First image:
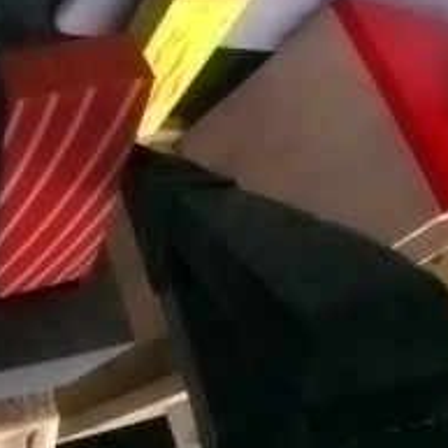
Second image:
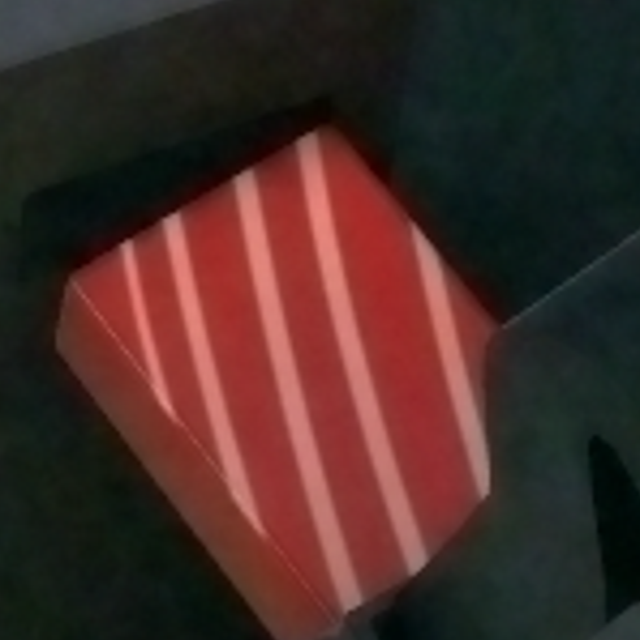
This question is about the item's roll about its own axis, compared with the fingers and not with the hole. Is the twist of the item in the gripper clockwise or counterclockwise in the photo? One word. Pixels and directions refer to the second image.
counterclockwise
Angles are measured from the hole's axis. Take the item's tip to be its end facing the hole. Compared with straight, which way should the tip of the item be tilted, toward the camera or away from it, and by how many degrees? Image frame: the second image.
Away from the camera, 10°
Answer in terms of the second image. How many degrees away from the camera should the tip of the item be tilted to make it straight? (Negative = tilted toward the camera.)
10°
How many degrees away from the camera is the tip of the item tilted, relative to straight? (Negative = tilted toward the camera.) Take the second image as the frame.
-10°
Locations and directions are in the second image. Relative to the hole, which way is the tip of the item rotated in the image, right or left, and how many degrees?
Left, 10 degrees
